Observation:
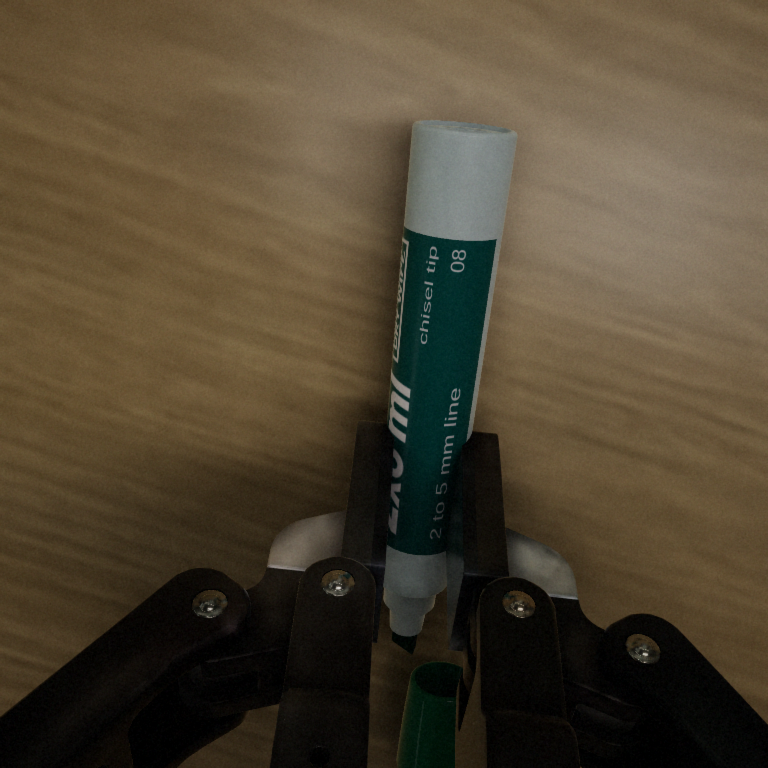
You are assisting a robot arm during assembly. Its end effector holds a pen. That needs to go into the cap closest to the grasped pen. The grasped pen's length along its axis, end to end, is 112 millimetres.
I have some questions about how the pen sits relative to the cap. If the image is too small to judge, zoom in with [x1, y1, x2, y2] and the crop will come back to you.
[300, 490, 550, 740]
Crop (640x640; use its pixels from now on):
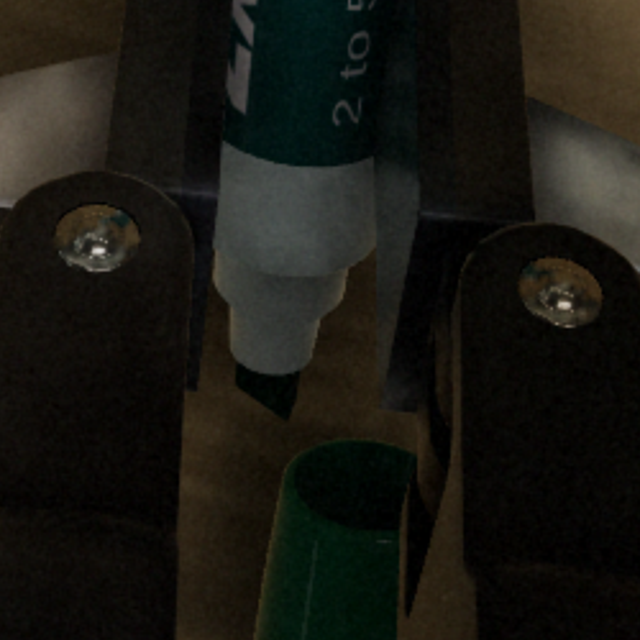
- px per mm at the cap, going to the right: 11.1

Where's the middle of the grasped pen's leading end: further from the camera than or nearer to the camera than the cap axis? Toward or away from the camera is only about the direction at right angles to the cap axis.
nearer
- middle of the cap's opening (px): x=368, y=485

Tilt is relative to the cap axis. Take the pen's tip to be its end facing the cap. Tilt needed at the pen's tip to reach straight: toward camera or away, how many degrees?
Toward, 8.2°

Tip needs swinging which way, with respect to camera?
Toward the camera.
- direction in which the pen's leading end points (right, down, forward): [-0.09, 0.92, 0.38]
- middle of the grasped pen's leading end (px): x=275, y=405
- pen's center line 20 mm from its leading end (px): x=298, y=214
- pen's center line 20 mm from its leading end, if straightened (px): x=293, y=196
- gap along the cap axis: 9.9 mm
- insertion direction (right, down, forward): [-0.07, 0.97, 0.24]
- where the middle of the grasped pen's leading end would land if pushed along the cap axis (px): x=266, y=505
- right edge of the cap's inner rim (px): x=443, y=494

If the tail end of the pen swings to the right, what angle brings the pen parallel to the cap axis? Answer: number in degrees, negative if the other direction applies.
-1.8
